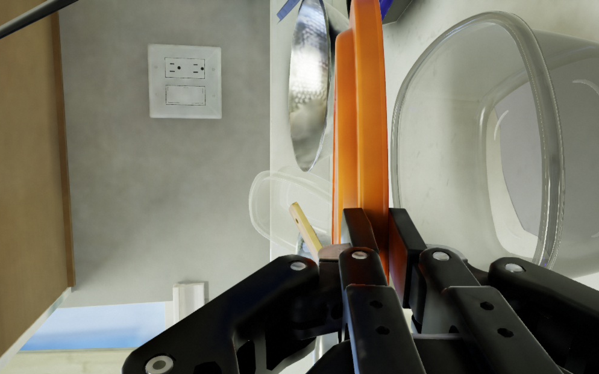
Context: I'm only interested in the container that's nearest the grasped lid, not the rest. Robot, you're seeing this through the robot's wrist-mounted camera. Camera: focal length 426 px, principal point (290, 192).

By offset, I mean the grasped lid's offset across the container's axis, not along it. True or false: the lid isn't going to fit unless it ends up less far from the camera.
False

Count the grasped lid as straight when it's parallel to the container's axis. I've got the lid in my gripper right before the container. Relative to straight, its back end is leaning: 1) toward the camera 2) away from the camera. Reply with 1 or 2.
2
